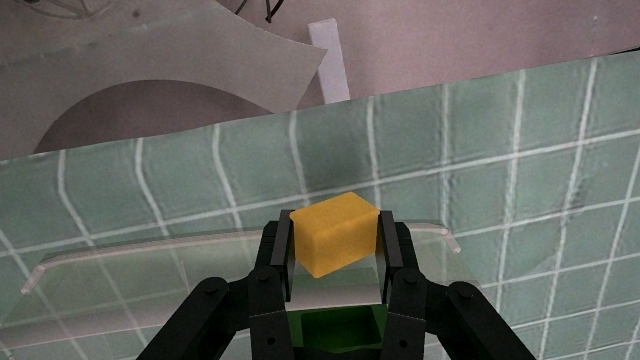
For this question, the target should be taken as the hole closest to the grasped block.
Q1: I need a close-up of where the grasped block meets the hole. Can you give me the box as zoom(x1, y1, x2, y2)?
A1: zoom(240, 150, 450, 360)
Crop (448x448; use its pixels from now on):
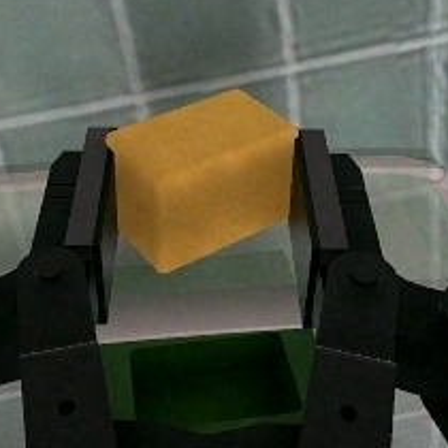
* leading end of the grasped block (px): (201, 220)
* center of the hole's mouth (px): (212, 378)
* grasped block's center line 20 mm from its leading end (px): (202, 144)
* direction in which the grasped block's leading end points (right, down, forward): [0.01, 0.89, 0.46]
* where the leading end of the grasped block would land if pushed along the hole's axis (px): (203, 335)
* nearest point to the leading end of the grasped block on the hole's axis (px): (211, 260)
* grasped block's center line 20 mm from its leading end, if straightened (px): (200, 145)
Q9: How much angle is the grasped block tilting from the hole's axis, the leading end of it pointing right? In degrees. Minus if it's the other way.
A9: -1
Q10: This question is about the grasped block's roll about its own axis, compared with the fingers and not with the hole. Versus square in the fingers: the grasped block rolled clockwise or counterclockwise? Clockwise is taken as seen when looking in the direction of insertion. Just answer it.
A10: counterclockwise
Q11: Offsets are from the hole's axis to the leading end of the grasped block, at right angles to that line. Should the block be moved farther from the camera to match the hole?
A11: No
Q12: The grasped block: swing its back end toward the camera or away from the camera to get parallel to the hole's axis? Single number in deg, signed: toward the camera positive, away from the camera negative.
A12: +1
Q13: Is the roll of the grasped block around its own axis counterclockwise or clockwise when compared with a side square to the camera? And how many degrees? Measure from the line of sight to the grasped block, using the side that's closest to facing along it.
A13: counterclockwise, 35 degrees
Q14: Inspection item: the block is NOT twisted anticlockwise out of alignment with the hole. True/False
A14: False
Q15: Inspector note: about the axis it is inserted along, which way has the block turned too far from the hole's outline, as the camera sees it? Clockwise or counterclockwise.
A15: counterclockwise
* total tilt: 1 degree
